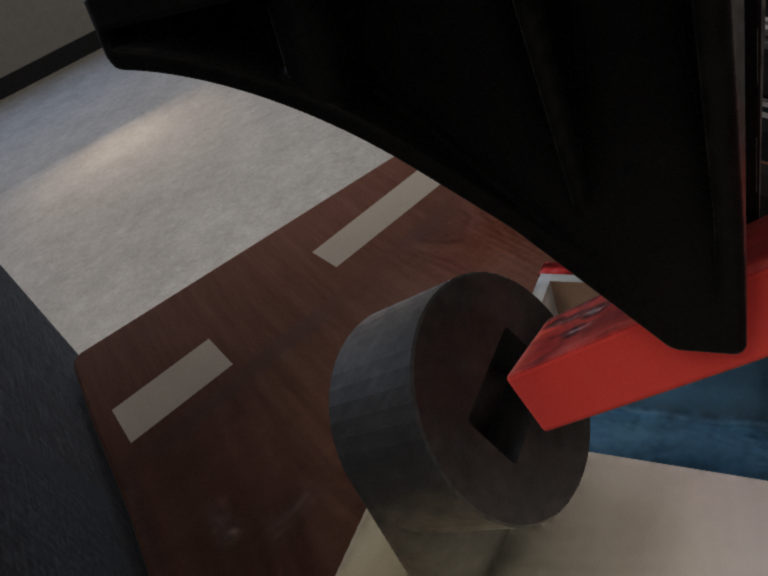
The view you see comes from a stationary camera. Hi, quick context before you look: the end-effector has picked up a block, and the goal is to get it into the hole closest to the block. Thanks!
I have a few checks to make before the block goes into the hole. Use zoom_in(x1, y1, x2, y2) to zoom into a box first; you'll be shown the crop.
zoom_in(308, 116, 768, 576)
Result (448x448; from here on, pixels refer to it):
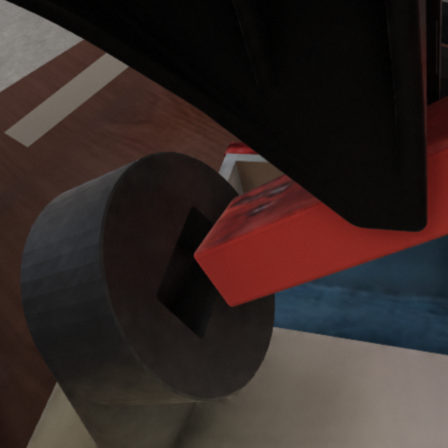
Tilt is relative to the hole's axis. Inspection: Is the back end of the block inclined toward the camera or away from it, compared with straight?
The back end is inclined 3° away from the camera.
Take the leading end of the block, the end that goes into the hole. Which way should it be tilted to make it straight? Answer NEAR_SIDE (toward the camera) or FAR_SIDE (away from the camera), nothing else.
FAR_SIDE
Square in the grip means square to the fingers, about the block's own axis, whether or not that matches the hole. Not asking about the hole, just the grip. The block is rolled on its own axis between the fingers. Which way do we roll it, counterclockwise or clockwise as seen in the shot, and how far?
Counterclockwise, 5°
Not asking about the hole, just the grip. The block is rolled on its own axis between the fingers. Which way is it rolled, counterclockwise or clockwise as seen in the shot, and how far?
Clockwise, 5°
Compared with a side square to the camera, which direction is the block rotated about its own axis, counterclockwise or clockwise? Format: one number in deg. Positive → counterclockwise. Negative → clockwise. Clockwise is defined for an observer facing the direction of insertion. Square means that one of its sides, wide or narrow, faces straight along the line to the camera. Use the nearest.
+21
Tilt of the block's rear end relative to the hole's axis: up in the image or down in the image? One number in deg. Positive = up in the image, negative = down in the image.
+6
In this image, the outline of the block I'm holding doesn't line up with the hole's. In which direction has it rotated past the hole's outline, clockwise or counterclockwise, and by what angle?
Clockwise, 17°.
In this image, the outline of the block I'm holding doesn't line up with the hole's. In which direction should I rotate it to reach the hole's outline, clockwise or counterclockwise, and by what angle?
Counterclockwise, 17°.
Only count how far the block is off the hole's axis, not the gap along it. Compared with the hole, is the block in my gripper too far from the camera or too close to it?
It's too far from the camera.
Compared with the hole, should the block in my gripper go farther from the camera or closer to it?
It should go closer to the camera.
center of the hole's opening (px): [197, 269]
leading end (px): [230, 250]
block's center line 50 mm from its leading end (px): [434, 166]
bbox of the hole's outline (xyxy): [154, 203, 234, 340]
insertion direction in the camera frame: [-0.61, 0.29, 0.74]
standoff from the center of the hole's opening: 6.2 mm
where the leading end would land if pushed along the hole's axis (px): [210, 255]
